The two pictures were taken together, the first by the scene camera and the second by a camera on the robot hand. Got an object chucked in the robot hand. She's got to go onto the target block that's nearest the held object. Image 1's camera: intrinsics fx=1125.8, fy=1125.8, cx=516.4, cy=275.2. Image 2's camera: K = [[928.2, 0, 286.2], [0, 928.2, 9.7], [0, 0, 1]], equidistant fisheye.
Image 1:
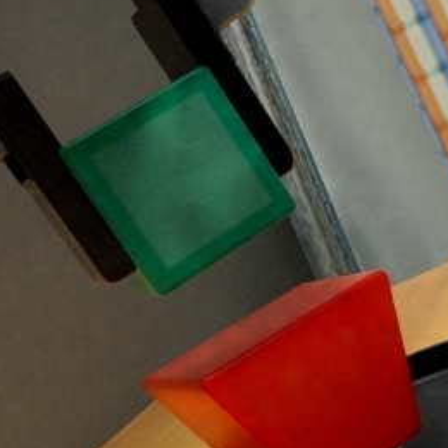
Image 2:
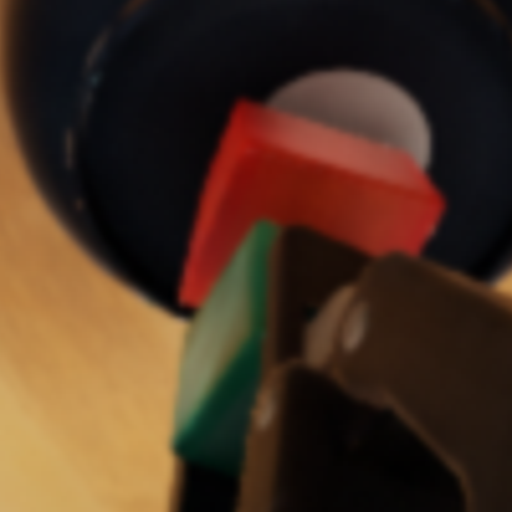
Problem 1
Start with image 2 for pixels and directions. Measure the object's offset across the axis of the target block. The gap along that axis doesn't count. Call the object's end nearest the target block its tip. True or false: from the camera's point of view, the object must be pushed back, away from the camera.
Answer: True
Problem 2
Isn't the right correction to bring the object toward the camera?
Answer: No
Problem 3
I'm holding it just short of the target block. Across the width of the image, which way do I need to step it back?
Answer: To the right.
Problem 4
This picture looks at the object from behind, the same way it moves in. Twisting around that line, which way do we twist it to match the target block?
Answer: Counterclockwise.
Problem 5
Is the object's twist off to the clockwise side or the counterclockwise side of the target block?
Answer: clockwise
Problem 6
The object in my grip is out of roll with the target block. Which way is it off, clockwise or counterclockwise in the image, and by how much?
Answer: Clockwise, by 9°.
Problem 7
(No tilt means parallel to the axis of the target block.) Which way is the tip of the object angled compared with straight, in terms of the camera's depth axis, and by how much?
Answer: Away from the camera, 4°
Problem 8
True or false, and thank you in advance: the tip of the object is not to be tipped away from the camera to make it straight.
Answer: True
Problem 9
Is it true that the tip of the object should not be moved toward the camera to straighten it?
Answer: No
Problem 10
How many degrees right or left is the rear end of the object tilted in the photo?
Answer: 2° right.
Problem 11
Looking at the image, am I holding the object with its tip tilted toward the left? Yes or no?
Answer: Yes
